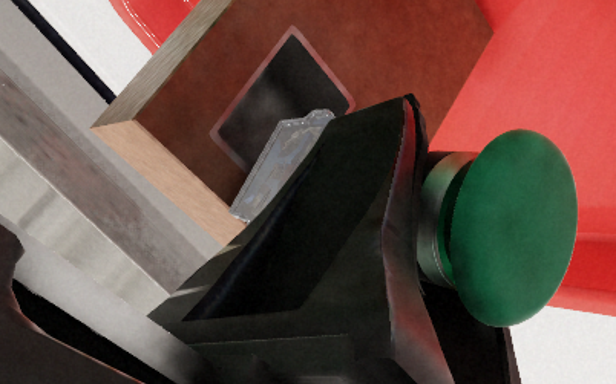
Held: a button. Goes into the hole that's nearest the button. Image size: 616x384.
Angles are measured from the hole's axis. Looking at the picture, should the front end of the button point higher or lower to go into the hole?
lower
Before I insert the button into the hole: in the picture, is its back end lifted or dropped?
Dropped
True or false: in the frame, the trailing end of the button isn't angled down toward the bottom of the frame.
False
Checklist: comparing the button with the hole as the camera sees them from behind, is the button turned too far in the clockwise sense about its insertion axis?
No
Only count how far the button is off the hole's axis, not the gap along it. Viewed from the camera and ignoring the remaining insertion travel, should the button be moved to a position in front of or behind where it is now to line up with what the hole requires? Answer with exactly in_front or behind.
behind
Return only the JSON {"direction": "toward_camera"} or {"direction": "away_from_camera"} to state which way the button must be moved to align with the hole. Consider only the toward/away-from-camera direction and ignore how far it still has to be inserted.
{"direction": "away_from_camera"}
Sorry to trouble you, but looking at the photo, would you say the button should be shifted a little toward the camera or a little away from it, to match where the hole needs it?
away
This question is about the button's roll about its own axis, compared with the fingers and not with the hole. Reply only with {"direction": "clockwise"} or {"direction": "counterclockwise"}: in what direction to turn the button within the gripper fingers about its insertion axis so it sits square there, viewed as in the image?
{"direction": "clockwise"}
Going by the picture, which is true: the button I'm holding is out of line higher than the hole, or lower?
lower
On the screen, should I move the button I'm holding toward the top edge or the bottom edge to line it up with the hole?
top
